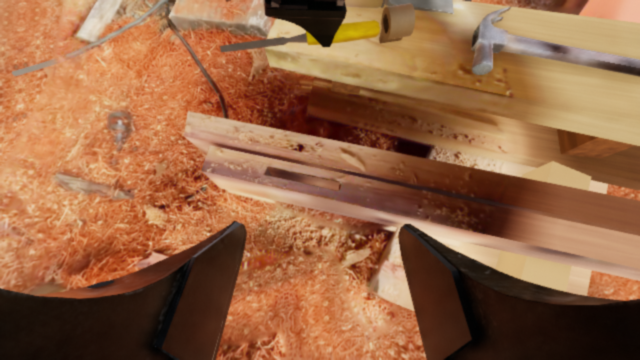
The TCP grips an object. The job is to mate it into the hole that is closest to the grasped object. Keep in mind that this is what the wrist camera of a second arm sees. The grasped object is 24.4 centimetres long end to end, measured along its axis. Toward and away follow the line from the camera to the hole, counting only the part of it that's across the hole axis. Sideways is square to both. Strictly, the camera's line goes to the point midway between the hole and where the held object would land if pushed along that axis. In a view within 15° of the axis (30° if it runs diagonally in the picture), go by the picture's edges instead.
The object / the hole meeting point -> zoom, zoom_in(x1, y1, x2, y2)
zoom_in(310, 0, 410, 100)
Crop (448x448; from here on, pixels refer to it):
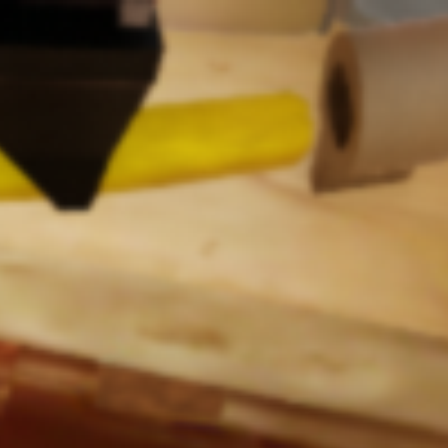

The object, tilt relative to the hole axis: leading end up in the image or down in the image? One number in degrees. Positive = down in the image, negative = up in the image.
1

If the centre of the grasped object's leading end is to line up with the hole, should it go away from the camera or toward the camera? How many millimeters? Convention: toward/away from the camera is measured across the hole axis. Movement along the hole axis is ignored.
Unclear from this view: somewhere between 12 mm toward and 7 mm away. A closer look or another angle would help.

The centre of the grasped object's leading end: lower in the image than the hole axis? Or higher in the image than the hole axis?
lower

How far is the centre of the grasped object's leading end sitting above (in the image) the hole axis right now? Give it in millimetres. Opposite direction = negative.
-5
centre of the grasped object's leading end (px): x=308, y=127
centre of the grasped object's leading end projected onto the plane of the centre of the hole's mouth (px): x=336, y=122
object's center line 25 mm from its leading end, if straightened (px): x=237, y=137
